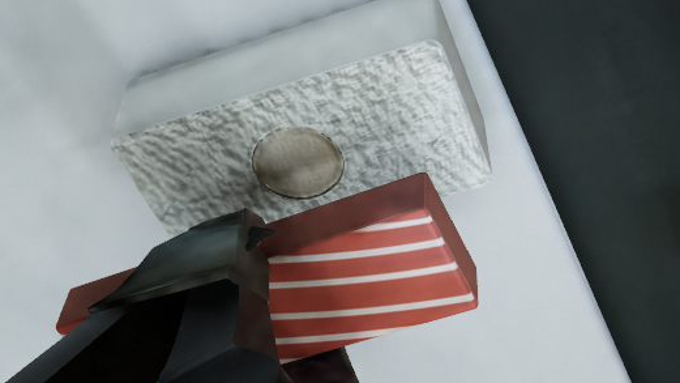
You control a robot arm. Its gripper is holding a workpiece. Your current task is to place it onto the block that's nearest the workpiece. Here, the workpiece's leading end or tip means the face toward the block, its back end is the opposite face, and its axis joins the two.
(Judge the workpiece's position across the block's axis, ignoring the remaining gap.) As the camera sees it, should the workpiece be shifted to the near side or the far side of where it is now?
the near side
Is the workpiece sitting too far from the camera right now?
Yes
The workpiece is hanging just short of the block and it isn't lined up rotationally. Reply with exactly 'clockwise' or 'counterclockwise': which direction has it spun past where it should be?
counterclockwise
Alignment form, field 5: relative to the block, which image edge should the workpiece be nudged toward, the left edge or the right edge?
Right edge
